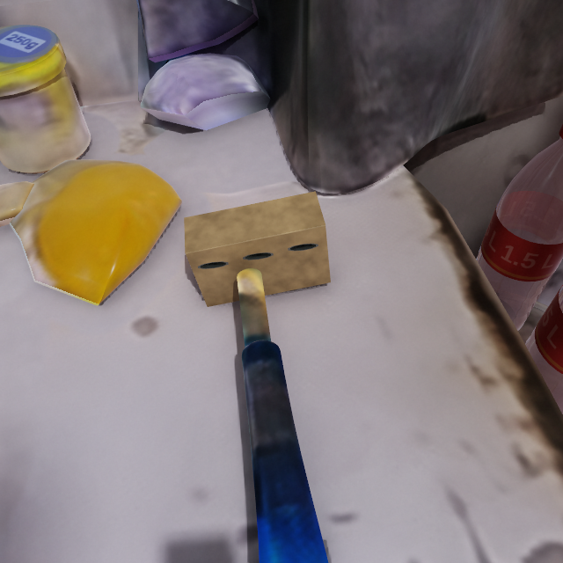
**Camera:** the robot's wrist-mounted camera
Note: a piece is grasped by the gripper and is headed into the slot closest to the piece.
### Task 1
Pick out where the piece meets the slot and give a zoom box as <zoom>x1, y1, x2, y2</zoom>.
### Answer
<zoom>180, 210, 290, 320</zoom>
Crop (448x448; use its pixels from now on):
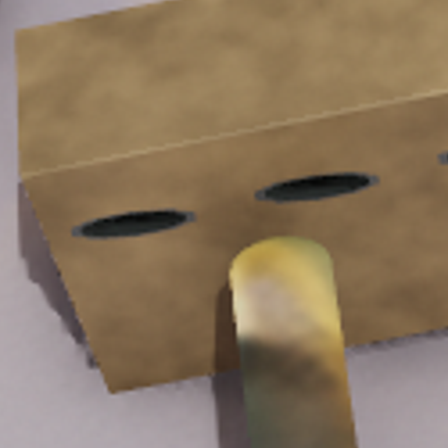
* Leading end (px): (276, 237)
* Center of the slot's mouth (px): (316, 187)
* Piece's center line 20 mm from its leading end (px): (292, 358)
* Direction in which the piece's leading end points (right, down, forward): [-0.14, -0.76, 0.64]
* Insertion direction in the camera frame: [-0.14, -0.75, 0.65]
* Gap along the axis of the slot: 6.0 mm
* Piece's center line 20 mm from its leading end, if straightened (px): (293, 356)
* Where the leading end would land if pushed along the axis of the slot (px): (272, 204)
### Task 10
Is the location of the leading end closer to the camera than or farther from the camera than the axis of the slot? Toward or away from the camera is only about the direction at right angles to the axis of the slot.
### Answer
Farther
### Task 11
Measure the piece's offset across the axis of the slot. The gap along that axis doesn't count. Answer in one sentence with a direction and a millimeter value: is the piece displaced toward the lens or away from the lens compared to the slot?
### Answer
It is displaced 2.0 mm away from the lens.
